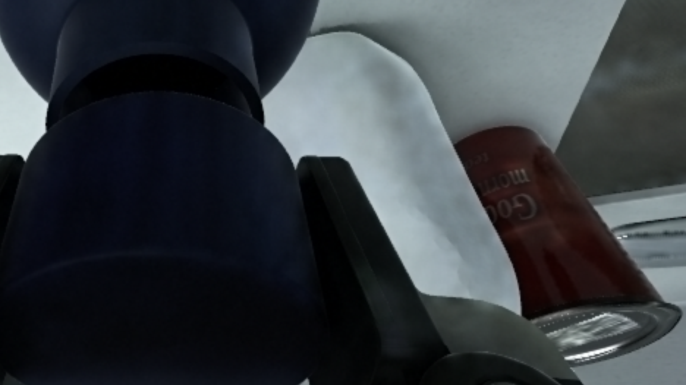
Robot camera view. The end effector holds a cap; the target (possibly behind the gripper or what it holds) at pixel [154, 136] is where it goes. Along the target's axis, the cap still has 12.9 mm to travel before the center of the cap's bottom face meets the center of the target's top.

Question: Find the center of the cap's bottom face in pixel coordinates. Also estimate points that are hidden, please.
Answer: (157, 202)
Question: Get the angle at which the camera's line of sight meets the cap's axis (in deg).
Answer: 47.0°
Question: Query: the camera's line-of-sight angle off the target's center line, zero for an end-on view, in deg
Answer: 43.7°
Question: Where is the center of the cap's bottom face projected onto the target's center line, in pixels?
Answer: (154, 195)
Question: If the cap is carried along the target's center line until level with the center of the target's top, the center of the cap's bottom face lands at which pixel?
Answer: (156, 143)
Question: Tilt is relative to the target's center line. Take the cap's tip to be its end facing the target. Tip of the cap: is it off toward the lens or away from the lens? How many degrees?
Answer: Away from the lens, 3.7°
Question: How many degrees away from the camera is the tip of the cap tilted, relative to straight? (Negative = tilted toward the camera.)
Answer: 3.7°
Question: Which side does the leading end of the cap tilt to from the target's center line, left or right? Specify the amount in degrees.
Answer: Right, 1.5°
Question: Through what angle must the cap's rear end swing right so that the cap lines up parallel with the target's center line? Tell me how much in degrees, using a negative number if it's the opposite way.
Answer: +1.5
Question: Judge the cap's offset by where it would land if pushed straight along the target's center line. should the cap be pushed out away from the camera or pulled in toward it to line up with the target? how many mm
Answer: pulled in toward the camera, 1.7 mm
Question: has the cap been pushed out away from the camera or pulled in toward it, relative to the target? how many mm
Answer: pushed out away from the camera, 1.7 mm
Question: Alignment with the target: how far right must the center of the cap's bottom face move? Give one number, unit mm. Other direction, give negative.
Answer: -0.4
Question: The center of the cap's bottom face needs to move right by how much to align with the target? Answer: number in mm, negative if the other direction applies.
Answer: -0.4
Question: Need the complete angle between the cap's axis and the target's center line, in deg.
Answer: 4.0°
